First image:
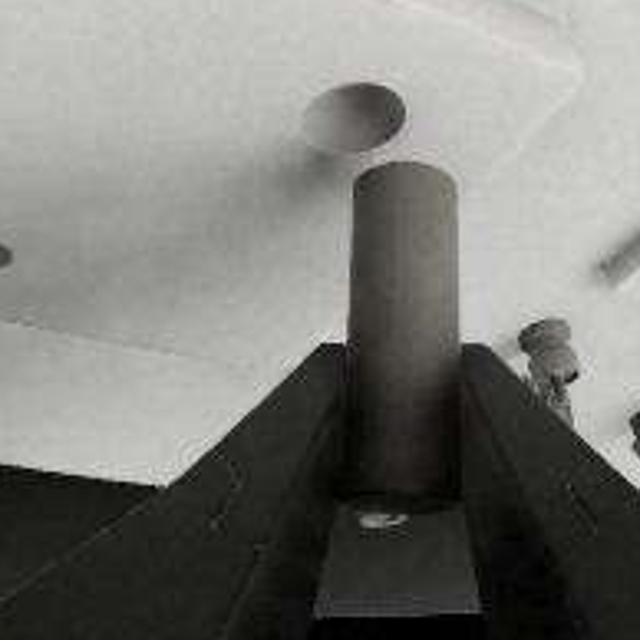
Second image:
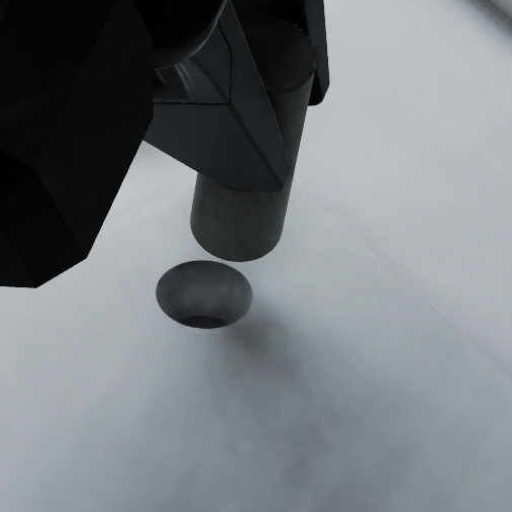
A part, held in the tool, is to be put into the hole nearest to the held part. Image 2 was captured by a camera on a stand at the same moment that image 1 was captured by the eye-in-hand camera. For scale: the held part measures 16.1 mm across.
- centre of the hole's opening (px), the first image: (353, 120)
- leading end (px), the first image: (405, 186)
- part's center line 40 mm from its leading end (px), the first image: (402, 439)
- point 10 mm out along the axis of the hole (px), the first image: (363, 169)
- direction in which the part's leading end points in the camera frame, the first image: [0.04, -0.82, 0.57]
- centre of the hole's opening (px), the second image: (204, 293)
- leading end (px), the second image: (236, 224)
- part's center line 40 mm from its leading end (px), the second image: (261, 87)
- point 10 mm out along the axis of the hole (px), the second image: (206, 252)
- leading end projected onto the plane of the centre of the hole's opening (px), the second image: (232, 275)
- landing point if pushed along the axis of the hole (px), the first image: (391, 128)
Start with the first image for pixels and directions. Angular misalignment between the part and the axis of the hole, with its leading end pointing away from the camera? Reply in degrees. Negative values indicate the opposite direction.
-6
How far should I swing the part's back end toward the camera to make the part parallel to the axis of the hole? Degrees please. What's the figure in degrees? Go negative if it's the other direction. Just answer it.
6
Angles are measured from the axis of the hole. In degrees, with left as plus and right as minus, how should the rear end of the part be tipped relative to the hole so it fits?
-11°
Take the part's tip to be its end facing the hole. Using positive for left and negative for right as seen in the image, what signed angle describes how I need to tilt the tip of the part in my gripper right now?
11°
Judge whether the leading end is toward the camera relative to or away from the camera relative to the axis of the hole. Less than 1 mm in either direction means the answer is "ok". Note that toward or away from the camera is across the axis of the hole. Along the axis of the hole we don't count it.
away
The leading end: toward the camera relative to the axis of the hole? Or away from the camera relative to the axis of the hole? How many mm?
away, 3.8 mm
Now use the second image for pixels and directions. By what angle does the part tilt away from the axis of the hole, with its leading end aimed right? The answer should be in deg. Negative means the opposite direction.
-4
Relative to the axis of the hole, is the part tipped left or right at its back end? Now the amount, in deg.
right, 4°
